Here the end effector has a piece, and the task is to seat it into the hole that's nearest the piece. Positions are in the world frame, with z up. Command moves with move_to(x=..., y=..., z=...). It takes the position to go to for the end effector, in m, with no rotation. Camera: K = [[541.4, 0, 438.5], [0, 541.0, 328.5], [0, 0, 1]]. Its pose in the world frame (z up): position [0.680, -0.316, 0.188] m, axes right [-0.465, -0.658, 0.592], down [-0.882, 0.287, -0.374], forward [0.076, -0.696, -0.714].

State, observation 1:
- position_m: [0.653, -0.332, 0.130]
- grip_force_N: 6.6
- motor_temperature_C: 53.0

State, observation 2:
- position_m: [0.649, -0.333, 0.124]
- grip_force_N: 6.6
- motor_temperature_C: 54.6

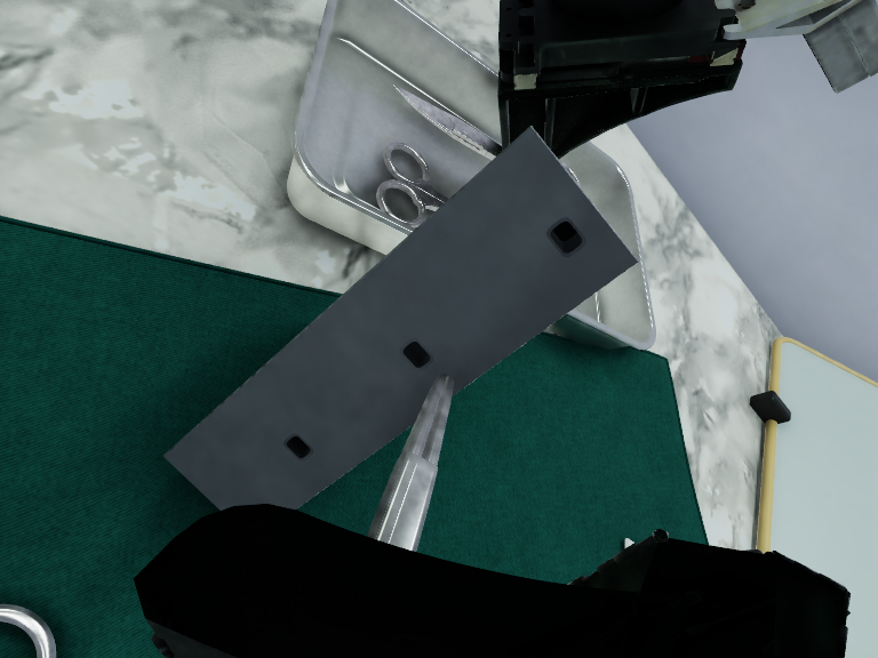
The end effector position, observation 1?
[0.653, -0.332, 0.130]
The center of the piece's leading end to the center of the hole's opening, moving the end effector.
move_to(x=0.656, y=-0.342, z=0.109)
